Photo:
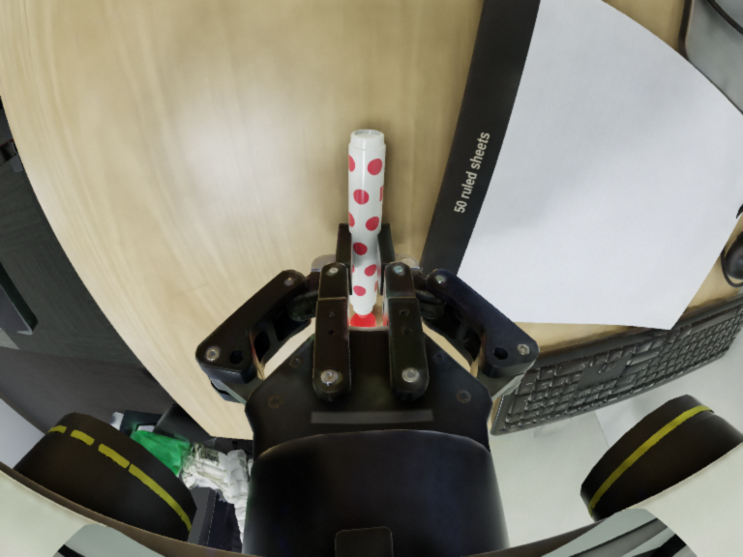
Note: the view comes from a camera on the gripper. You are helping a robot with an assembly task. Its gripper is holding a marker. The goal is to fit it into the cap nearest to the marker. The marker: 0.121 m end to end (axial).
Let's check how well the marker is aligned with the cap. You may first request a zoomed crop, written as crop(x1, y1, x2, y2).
crop(330, 240, 430, 340)
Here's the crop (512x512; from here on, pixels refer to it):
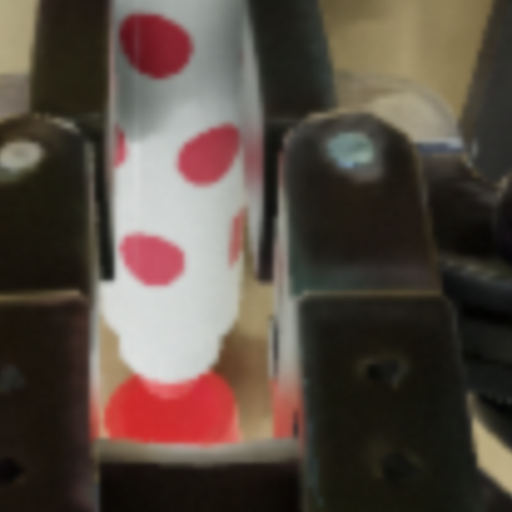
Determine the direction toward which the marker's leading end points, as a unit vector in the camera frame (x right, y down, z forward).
[-0.03, 0.75, 0.67]
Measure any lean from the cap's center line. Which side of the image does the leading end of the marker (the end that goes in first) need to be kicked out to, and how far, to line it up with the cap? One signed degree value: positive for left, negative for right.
-9°
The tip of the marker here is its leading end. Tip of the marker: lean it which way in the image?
Right
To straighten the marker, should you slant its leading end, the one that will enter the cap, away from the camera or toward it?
toward
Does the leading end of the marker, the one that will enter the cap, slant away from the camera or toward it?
away
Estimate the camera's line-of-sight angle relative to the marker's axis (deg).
42 degrees
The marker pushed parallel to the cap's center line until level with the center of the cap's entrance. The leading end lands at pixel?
[172, 402]
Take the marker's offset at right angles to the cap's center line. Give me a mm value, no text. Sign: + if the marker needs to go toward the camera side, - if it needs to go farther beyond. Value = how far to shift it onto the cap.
1.7
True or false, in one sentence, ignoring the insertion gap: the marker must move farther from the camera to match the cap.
False, it must not move farther from the camera.
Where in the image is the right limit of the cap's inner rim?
[219, 401]
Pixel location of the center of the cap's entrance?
[169, 412]
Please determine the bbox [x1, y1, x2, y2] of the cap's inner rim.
[119, 374, 219, 451]
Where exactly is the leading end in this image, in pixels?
[168, 385]
